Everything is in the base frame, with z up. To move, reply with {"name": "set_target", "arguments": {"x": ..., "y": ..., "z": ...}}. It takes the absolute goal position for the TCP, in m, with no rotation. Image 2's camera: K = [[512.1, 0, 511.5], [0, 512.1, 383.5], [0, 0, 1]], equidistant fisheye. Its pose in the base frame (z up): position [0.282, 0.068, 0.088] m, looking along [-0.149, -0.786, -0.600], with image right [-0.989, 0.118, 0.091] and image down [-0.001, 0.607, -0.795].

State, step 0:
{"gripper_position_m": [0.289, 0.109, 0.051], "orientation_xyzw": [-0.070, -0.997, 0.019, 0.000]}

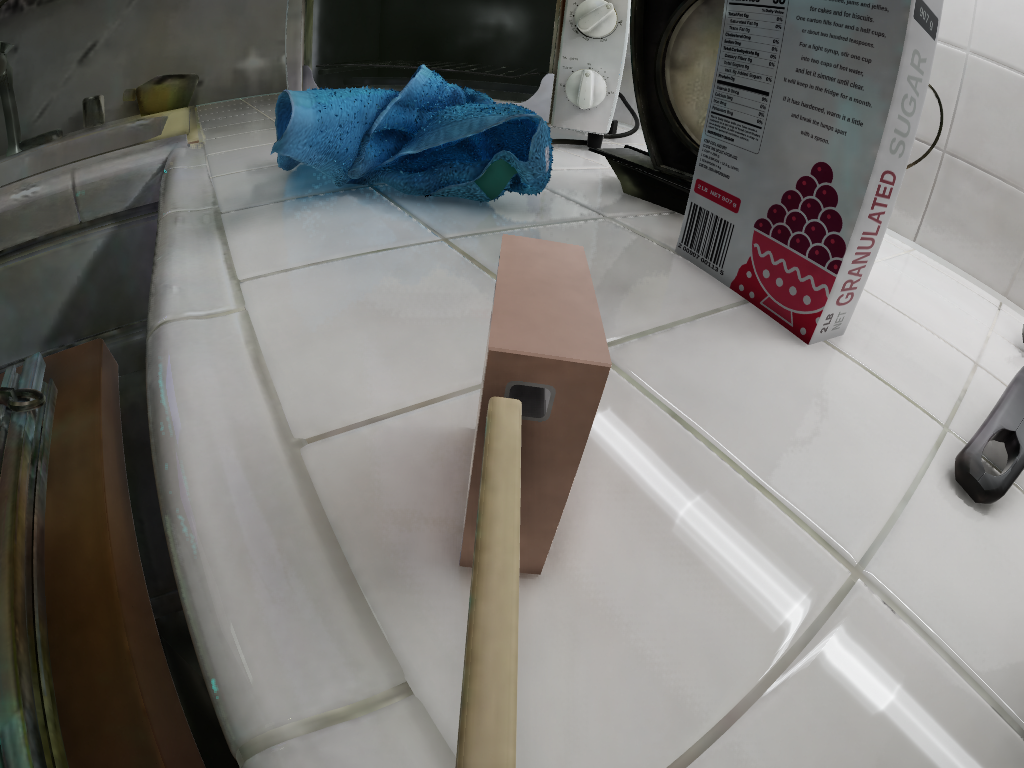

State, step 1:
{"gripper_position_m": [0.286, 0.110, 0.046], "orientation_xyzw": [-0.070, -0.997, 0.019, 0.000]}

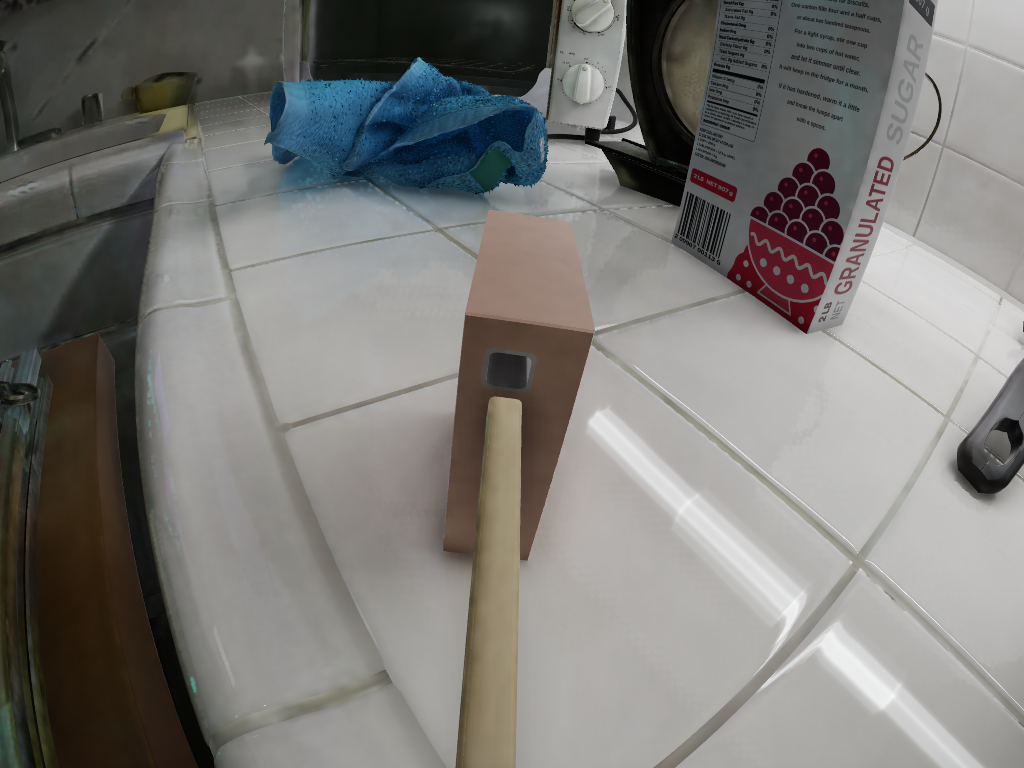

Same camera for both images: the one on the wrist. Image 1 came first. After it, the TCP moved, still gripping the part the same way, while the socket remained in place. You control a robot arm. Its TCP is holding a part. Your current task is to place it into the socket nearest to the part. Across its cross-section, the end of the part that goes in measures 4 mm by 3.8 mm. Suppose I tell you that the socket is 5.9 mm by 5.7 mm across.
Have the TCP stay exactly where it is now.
{"name": "set_target", "arguments": {"x": 0.286, "y": 0.110, "z": 0.046}}

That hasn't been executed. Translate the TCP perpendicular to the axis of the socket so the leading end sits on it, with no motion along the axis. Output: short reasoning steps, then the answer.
Now at [0.286, 0.110, 0.046]
Move by [0.000, 0.000, -0.003]
x: 0.286 + 0.000 = 0.286
y: 0.110 + 0.000 = 0.110
z: 0.046 - 0.003 = 0.043
So: {"name": "set_target", "arguments": {"x": 0.286, "y": 0.110, "z": 0.043}}
